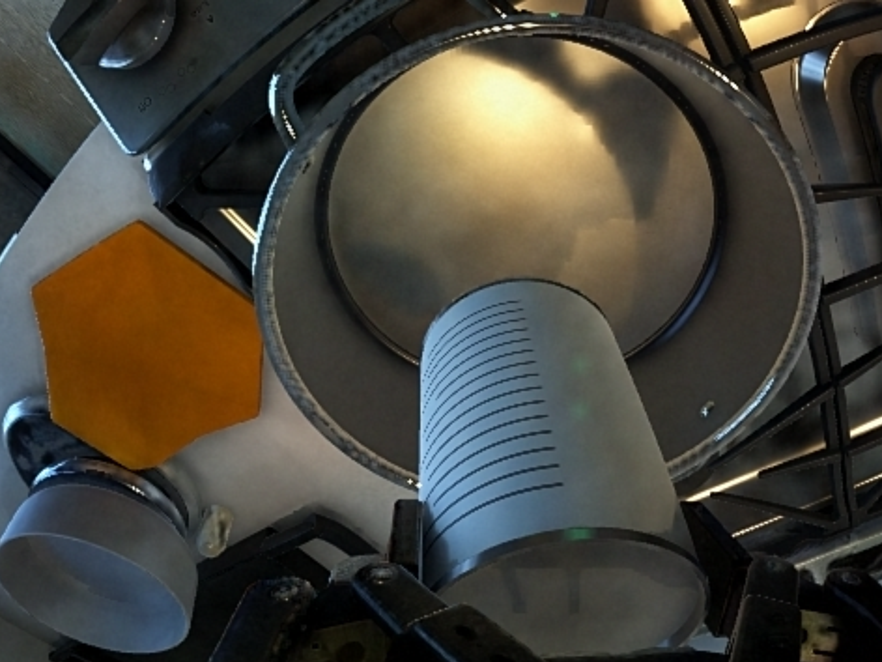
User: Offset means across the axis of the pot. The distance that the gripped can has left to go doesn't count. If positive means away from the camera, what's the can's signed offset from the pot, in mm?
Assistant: +11 mm
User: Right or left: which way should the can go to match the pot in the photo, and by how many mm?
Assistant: Right, 16 mm
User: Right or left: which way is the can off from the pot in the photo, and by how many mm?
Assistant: Left, 16 mm
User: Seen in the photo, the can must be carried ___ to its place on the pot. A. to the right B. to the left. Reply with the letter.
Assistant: A
